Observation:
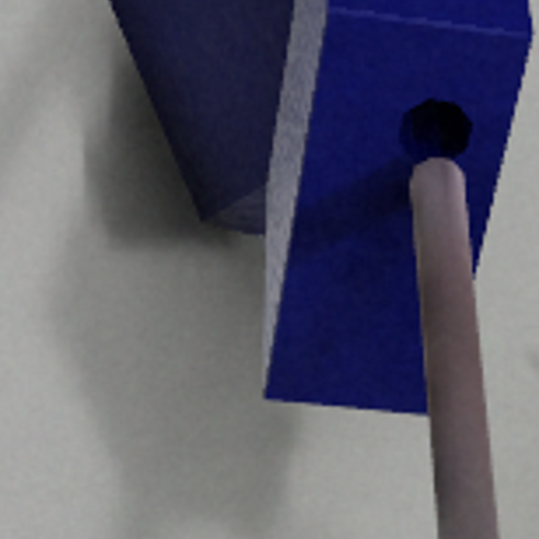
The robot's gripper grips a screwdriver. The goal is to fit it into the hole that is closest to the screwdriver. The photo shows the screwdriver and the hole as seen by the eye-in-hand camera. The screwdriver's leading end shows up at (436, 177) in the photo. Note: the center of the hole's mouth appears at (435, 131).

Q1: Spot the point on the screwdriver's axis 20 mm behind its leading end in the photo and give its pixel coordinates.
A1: (450, 344)
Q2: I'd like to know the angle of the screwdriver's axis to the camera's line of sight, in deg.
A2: 43
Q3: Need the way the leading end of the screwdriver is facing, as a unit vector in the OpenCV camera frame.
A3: [-0.08, -0.75, 0.66]
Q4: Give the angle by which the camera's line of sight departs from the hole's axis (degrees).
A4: 35
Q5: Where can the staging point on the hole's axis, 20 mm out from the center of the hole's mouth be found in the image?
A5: (446, 275)
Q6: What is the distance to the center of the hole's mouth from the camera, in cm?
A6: 18.2 cm
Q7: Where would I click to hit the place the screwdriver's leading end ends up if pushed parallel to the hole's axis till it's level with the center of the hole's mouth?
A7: (435, 161)
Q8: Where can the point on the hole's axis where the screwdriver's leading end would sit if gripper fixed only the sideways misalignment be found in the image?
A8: (436, 147)
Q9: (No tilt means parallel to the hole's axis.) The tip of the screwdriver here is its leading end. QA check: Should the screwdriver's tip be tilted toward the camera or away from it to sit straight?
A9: The tip should be tilted 6° away from the camera.
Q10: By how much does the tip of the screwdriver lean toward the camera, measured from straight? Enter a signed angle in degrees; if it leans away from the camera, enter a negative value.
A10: 6°
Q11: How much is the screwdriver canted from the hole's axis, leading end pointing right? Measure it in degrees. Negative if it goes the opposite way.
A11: 0
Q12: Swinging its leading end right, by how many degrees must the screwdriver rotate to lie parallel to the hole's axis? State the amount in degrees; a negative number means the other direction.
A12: 0
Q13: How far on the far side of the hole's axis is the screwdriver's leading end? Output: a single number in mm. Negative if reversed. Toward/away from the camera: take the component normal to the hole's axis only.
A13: 3.2
